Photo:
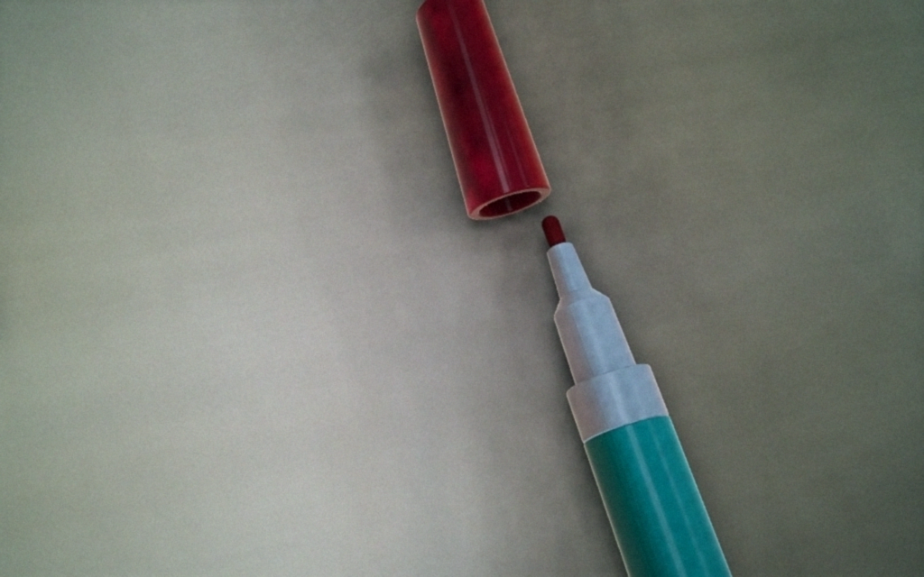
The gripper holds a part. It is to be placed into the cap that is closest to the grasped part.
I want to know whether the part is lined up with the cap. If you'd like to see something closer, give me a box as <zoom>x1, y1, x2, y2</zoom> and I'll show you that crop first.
<zoom>450, 130, 660, 340</zoom>
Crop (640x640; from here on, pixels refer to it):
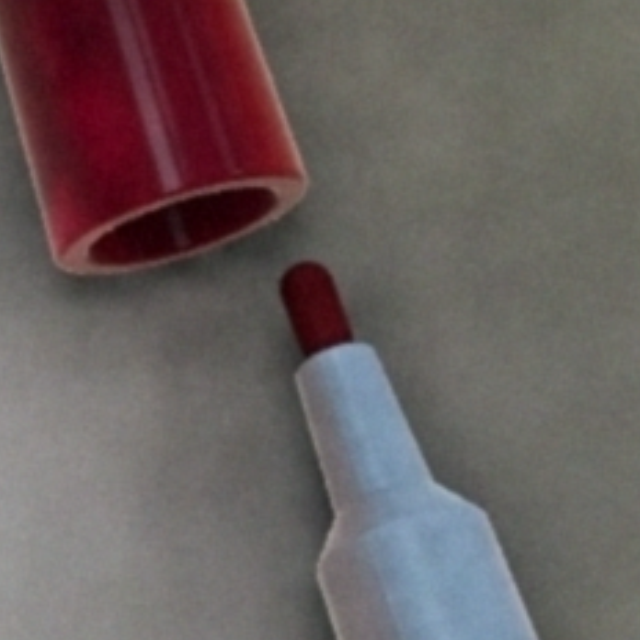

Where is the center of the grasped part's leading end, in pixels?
(298, 266)

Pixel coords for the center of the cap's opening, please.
(182, 227)

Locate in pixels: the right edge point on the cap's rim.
(276, 196)

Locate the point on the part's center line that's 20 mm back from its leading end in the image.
(401, 545)

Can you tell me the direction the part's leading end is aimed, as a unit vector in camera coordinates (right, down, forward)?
[-0.28, -0.90, 0.34]

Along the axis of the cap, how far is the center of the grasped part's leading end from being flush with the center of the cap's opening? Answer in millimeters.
4 mm

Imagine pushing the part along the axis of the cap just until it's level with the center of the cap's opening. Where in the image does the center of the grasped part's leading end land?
(281, 211)

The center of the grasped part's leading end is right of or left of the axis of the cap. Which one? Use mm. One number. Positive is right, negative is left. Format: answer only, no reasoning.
6

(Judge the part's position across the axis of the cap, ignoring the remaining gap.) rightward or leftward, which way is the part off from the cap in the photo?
rightward

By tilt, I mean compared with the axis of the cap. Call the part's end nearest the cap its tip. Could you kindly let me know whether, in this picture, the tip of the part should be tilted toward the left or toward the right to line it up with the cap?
The tip should be tilted toward the right.

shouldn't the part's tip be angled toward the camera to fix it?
yes

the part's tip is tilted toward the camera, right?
no

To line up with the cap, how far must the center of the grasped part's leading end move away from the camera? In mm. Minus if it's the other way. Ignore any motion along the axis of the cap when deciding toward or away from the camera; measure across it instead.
-4

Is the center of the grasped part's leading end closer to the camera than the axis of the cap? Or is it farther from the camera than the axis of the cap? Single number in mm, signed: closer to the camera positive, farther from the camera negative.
-4
